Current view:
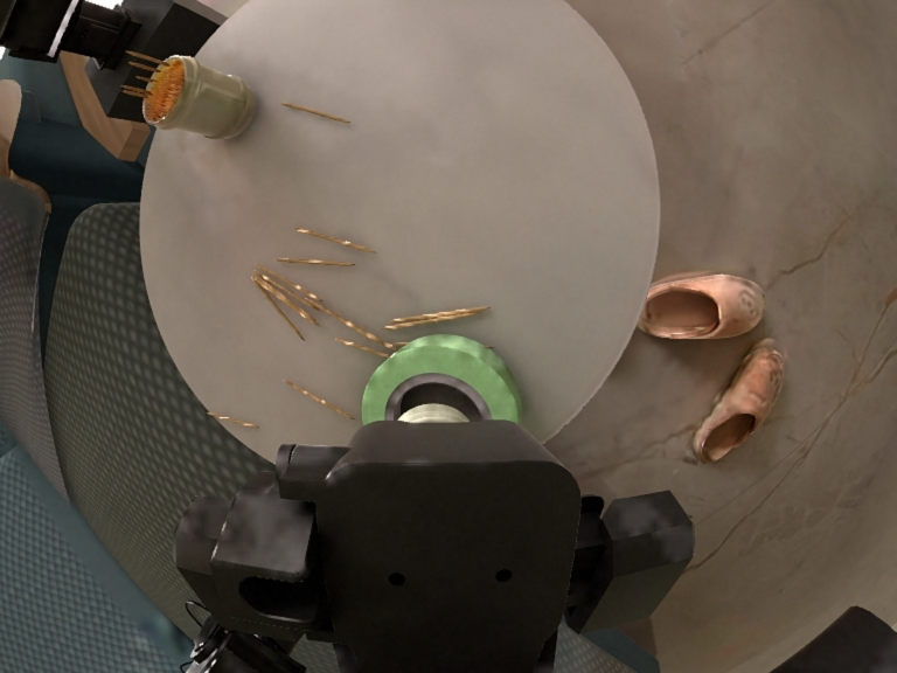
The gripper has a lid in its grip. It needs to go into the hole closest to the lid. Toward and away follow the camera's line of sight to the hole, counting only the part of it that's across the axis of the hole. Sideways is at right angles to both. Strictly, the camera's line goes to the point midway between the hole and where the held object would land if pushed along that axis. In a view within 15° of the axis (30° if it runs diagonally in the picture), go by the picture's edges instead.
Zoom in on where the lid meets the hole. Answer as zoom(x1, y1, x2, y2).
zoom(320, 330, 510, 520)
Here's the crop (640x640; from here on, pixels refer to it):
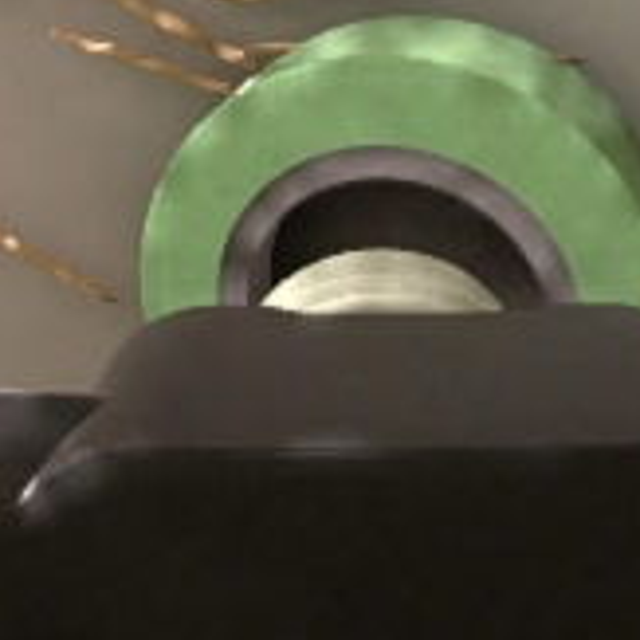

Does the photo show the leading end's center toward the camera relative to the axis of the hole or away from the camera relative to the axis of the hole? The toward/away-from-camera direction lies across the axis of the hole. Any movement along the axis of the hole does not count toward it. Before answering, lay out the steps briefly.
Leading end at (380, 379), hole at (394, 322)
Gap along the axis ≈ 10.2 mm
Pushed straight in, it lands at (394, 350)
Its miss has a component of 24.5 px away from the camera
Scale that way ≈ 5.08 px/mm
Offset = 24.5 / 5.08 = 4.8 mm
Answer: away

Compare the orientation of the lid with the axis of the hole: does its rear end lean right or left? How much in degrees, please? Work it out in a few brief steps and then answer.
Leading end at (380, 379)
10 mm back along its center line: (382, 411)
If it were straight, that would be at (364, 410)
The difference has a component of 15.8 px right
At about 6.47 px/mm, that's 15.8 / 6.47 = 2.4 mm
Its rear end leans asin(2.4 / 10) = 14° that way, so its leading end points left
Answer: right, 14 degrees

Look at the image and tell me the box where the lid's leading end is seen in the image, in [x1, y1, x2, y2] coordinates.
[235, 248, 523, 496]

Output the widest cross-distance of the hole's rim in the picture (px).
309 px

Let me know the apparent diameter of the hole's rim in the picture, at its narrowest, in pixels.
264 px

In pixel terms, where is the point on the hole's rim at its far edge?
(337, 434)

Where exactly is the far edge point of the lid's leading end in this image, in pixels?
(327, 488)

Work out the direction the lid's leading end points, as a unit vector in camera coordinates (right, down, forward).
[-0.06, -0.25, 0.97]

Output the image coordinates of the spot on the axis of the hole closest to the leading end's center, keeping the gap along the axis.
(379, 350)
